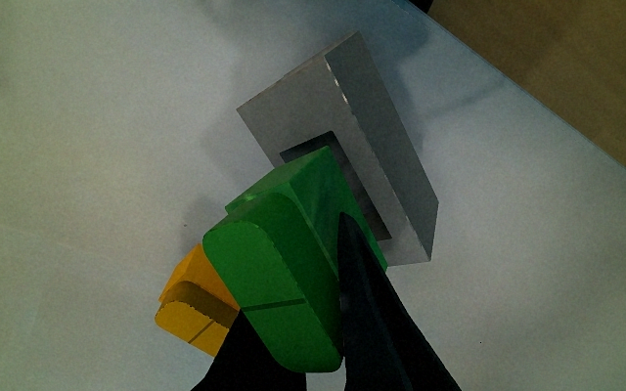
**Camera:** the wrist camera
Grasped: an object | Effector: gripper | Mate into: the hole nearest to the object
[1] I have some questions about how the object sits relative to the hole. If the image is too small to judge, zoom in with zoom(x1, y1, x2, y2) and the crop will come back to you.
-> zoom(160, 0, 530, 370)
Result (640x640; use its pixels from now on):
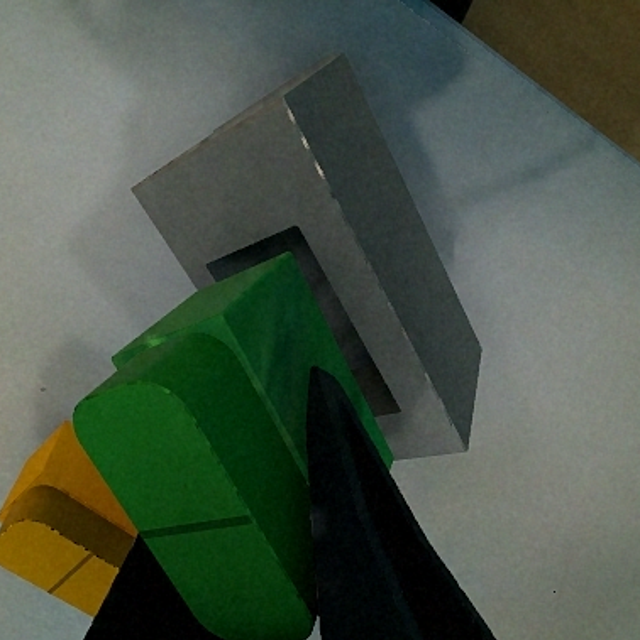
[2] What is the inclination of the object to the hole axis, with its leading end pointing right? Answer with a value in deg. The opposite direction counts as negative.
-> 3
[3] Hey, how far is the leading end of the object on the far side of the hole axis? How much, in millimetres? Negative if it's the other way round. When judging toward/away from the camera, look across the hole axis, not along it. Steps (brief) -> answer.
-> Leading end at (294, 375), hole at (304, 339)
Gap along the axis ≈ 14.9 mm
Pushed straight in, it lands at (311, 343)
Its miss has a component of 0.1 px away from the camera
Scale that way ≈ 2.67 px/mm
Offset = 0.1 / 2.67 = 0.0 mm
So: 0.0
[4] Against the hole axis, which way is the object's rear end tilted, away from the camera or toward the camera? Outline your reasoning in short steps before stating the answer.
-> Leading end at (294, 375)
50 mm back along its center line: (209, 501)
If it were straight, that would be at (212, 528)
The difference has a component of 19.0 px toward the camera
At about 2.66 px/mm, that's 19.0 / 2.66 = 7.1 mm
Its rear end leans asin(7.1 / 50) = 8° that way, so its leading end points away from the camera
So: Toward
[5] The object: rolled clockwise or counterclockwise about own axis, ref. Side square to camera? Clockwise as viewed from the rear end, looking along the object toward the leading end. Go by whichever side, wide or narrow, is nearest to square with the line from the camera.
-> Clockwise
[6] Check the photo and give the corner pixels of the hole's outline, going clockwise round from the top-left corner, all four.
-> (204, 264), (297, 224), (402, 412), (310, 428)
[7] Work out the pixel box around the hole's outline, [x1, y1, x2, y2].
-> [204, 224, 402, 428]
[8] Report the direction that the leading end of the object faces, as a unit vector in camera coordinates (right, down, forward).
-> [0.37, -0.43, 0.82]
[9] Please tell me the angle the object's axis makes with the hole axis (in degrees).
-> 9°
